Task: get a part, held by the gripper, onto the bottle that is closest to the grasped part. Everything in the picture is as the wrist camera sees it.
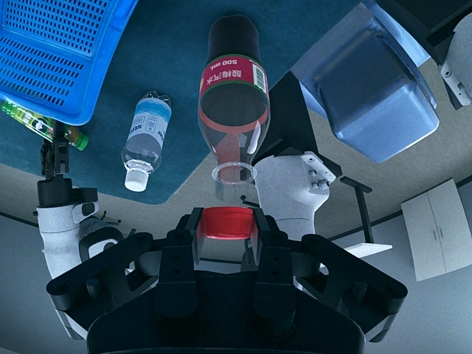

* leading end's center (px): (227, 210)
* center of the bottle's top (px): (234, 196)
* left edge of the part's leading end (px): (202, 209)
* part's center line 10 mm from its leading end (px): (227, 225)
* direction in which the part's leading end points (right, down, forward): [0.00, -0.96, 0.28]
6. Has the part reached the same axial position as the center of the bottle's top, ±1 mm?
no
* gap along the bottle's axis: 11.6 mm
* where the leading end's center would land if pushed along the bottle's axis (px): (227, 193)
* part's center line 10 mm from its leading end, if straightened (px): (227, 225)
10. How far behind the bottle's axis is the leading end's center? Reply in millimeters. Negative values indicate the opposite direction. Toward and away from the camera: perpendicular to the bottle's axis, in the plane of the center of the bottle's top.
-4.2
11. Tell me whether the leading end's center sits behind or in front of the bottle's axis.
in front
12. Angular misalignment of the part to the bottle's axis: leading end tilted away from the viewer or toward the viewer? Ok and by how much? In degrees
13° toward
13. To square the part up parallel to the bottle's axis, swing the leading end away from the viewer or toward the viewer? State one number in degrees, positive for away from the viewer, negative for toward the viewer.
13
